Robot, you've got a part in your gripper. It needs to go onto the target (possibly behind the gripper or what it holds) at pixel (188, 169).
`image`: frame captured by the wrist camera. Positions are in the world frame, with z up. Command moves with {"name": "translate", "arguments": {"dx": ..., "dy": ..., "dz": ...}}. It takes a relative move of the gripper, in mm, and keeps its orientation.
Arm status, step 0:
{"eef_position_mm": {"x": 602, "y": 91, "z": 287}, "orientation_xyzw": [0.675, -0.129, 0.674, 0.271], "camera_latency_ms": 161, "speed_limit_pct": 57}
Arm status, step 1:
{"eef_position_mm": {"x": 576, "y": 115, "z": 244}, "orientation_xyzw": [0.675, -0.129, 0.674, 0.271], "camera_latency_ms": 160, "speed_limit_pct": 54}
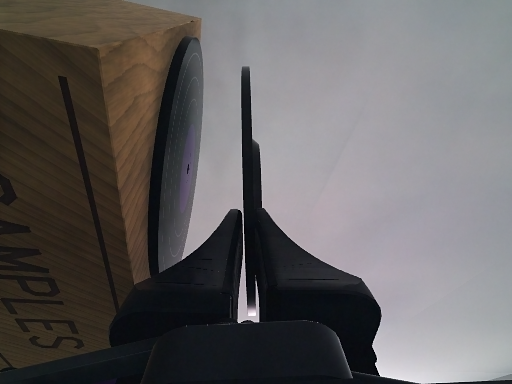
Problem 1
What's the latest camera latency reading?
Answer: 160 ms
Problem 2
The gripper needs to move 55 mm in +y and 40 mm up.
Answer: {"name": "translate", "arguments": {"dx": 0, "dy": 55, "dz": 40}}
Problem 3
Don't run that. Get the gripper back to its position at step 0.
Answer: {"name": "translate", "arguments": {"dx": 26, "dy": -24, "dz": 43}}
